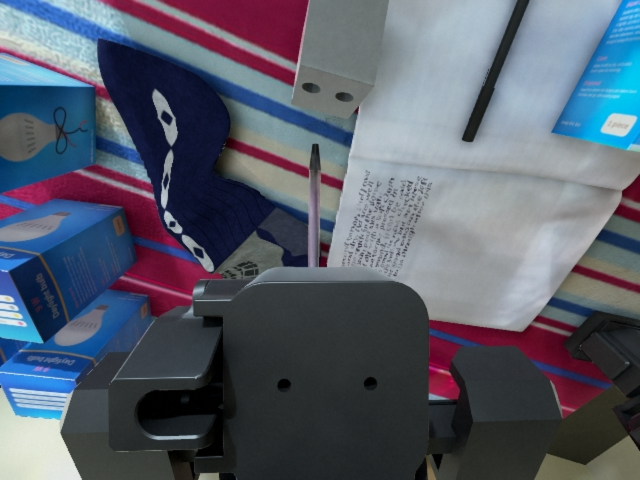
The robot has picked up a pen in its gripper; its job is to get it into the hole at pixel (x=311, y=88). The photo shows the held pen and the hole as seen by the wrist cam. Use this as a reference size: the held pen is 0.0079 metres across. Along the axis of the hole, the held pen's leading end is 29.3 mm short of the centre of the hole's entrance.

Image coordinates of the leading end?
(315, 142)
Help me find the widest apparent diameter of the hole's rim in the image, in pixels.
19 px
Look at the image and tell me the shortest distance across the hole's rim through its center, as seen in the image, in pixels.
10 px
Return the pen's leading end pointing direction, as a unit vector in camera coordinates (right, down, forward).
[0.02, -0.98, -0.20]
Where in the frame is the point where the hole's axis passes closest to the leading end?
(303, 136)
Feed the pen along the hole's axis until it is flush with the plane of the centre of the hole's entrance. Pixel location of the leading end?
(323, 95)
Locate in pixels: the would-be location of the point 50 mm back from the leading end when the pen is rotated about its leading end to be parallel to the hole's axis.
(302, 220)
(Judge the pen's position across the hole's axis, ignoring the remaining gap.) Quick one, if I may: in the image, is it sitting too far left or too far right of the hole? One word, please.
right
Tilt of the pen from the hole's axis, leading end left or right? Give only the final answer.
left
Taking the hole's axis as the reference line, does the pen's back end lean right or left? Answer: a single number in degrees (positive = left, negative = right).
-9
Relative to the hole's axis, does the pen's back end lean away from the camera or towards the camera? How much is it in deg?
away, 9°
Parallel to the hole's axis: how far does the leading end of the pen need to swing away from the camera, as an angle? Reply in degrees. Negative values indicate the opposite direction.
9
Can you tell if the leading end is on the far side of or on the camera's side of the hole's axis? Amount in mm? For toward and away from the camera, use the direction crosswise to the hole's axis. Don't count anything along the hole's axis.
far side, 6 mm
